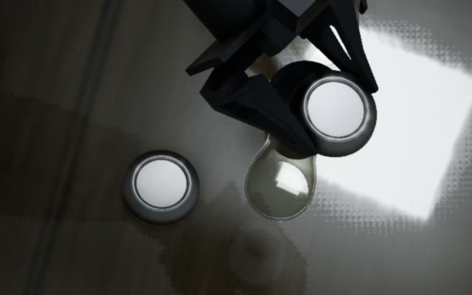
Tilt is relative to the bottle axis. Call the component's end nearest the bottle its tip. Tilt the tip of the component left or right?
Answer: Right
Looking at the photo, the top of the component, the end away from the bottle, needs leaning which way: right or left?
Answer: left
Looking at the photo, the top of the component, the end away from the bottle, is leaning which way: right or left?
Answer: right
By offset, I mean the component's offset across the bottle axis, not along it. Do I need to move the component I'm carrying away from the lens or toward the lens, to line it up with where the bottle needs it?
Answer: I need to move it away from the lens.
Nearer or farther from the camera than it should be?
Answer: nearer
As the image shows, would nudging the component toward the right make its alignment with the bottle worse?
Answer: Yes
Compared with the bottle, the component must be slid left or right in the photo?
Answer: Left
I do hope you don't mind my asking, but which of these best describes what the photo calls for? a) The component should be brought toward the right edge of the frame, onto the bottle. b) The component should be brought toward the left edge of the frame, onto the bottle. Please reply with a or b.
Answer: b
